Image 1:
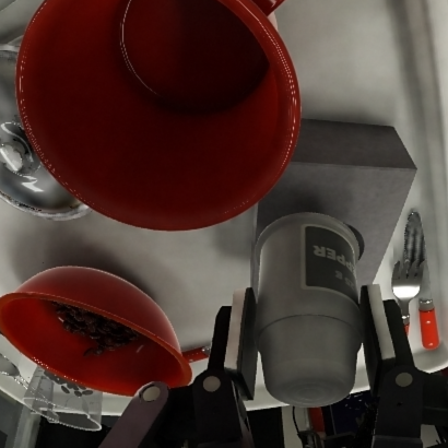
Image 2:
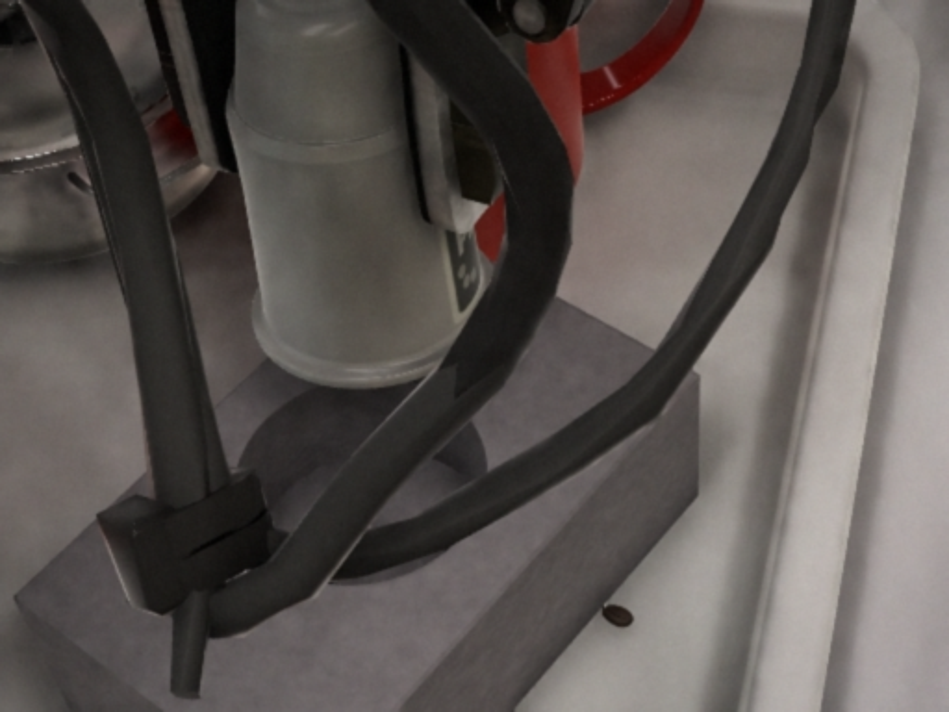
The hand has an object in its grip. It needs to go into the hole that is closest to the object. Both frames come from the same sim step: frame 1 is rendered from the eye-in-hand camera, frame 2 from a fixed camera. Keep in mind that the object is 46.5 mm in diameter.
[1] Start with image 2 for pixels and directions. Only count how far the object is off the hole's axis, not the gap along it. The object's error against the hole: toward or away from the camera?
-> Away
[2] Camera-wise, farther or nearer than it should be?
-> Farther
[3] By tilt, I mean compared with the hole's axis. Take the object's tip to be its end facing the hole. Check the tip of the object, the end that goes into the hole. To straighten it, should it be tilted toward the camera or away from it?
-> Away from it
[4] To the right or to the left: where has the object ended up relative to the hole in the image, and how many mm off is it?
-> To the right, 9.2 mm
